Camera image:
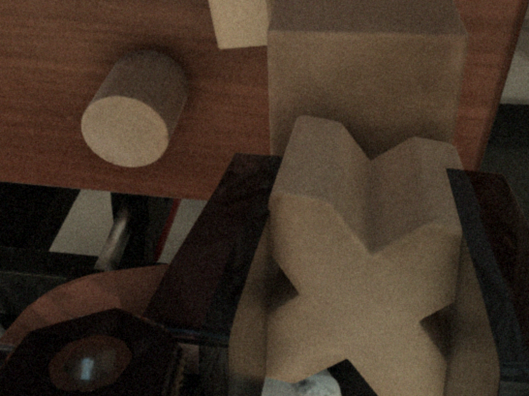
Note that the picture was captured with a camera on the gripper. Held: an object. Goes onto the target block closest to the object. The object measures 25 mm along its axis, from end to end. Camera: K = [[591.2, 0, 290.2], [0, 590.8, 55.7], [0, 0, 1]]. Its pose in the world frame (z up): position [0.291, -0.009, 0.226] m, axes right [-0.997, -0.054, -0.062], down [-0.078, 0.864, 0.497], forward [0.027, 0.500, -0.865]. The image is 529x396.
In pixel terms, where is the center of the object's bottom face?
[361, 201]
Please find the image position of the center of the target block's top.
[362, 115]
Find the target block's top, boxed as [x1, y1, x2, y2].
[265, 30, 472, 189]
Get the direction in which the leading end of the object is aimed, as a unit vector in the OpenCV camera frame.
[0.13, -0.24, 0.96]
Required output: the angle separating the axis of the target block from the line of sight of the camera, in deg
36
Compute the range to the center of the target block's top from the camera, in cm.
9.2 cm
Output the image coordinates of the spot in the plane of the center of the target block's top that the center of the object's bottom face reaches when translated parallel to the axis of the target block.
[359, 166]
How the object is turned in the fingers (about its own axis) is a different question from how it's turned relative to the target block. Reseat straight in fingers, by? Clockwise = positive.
-7°
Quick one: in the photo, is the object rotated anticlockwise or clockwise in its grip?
It's rotated clockwise in its grip.
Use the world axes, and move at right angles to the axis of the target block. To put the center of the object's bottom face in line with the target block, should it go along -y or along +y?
-y
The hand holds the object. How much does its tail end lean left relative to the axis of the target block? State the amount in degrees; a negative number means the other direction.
2
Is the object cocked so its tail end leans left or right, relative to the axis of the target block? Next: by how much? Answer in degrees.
2 deg left
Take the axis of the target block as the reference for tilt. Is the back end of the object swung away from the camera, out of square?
No
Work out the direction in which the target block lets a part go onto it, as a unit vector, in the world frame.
[0.00, 0.00, -1.00]
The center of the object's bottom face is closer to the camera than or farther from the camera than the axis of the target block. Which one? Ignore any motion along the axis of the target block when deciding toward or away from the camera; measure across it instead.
Farther
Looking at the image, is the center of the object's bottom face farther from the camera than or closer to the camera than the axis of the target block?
Farther
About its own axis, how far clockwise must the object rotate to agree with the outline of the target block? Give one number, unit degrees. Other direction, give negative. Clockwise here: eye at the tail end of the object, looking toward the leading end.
-8
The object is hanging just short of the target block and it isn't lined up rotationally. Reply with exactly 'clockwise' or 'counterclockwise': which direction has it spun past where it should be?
clockwise
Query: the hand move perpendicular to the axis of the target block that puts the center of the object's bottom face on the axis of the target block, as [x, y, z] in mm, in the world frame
[0.7, -10.0, 0.0]
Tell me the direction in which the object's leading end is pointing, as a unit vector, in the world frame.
[-0.08, 0.27, -0.96]
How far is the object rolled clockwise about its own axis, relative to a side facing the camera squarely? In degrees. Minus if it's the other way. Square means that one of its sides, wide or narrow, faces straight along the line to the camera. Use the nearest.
9
